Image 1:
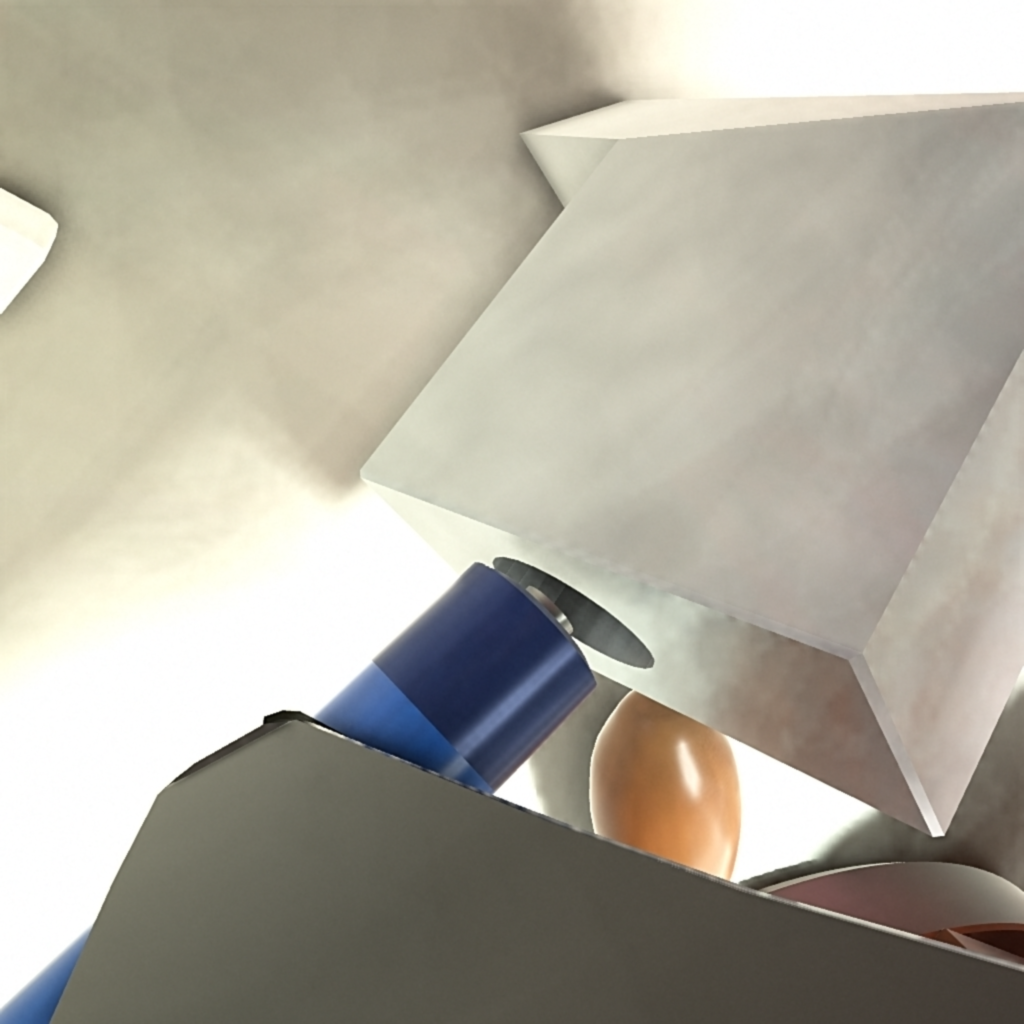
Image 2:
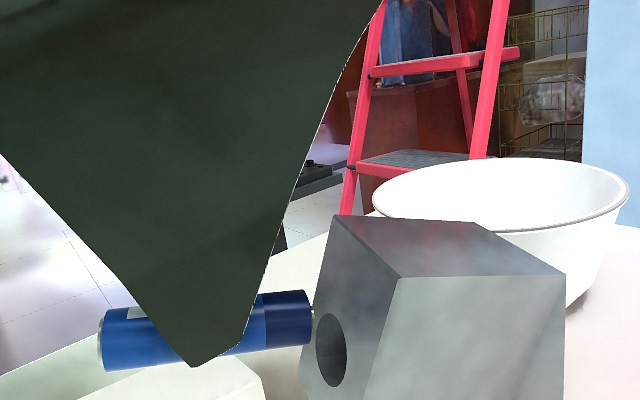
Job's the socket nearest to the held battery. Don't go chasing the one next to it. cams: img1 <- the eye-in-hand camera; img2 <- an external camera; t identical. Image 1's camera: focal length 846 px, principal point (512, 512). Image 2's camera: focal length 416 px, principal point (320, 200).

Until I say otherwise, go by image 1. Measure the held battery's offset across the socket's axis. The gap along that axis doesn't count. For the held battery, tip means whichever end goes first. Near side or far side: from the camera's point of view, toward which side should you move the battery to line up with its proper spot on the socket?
Far side

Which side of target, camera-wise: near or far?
Near.

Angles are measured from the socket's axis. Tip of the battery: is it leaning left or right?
Right.
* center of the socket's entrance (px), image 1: (571, 613)
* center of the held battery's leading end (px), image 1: (550, 608)
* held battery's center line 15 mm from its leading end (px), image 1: (416, 741)
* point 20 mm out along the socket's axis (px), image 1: (448, 802)
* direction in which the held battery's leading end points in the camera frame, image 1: [0.71, -0.66, 0.24]
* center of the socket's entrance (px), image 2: (330, 349)
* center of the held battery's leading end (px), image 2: (312, 315)
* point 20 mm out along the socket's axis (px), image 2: (253, 356)
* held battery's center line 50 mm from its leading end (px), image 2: (104, 340)
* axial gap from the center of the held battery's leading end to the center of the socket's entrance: 3 mm
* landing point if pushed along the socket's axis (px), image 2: (321, 315)
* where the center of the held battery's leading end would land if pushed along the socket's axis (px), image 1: (567, 582)

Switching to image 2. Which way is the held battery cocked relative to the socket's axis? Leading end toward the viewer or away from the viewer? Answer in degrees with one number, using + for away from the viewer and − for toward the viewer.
-11.2

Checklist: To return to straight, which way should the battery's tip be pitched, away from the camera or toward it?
The tip should be pitched 11.2° away from the camera.
